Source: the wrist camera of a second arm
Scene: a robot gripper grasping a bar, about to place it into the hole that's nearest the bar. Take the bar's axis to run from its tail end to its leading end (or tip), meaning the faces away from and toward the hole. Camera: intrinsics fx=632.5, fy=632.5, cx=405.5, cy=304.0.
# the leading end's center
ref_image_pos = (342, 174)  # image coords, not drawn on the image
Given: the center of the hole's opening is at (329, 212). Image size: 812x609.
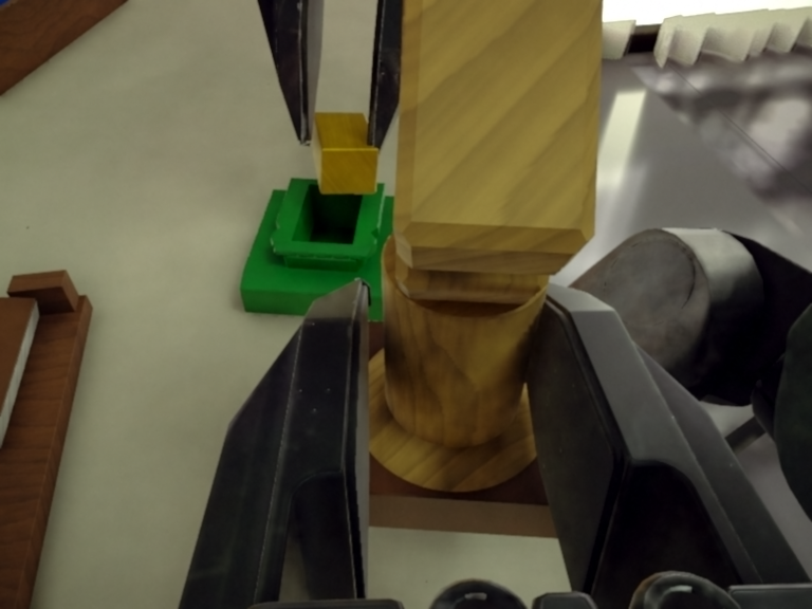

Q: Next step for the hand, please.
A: Tilt the bar's tail end 5 degrees left and 7 degrees to the near side, pivoting on its leading end. Twist it 15 degrees clockwise, as seen from its tail end. Move the bar 5 mm left and 11 mm to the near side. Then guide it straight in.
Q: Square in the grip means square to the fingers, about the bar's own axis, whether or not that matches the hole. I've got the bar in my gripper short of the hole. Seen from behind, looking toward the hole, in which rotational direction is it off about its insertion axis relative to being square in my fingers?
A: Counter-clockwise
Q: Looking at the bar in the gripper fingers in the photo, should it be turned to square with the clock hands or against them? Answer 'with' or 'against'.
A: with
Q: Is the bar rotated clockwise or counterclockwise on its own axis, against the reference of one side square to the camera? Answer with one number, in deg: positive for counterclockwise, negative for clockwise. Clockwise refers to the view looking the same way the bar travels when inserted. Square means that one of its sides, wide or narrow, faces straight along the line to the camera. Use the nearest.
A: 8
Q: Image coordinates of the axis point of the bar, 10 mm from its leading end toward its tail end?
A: (344, 142)
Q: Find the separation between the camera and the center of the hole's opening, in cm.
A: 19.0 cm
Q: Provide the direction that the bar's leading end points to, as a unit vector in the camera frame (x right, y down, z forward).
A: [-0.10, 0.78, 0.62]
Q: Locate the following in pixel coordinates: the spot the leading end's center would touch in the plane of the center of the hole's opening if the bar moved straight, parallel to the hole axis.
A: (344, 190)
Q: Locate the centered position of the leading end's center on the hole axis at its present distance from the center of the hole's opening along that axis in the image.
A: (328, 196)
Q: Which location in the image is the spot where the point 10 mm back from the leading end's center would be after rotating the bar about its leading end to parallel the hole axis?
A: (341, 144)
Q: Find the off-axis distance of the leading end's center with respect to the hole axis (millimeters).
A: 12
